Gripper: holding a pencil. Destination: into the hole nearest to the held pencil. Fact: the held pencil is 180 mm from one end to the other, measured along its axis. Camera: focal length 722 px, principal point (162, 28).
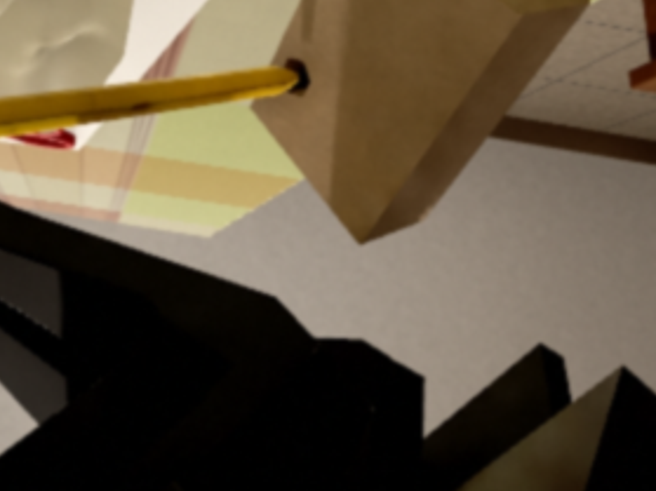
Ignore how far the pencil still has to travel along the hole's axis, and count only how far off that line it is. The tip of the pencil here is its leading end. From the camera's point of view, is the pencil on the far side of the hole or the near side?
The near side
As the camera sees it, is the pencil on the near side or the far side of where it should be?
the near side
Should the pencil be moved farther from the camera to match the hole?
Yes
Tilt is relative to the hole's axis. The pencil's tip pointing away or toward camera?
away
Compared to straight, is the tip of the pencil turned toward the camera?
No
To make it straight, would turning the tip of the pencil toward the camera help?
Yes
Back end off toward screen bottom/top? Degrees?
Toward screen top, 1.9°
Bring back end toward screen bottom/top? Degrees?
Toward screen bottom, 1.9°
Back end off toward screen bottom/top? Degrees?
Toward screen top, 1.9°
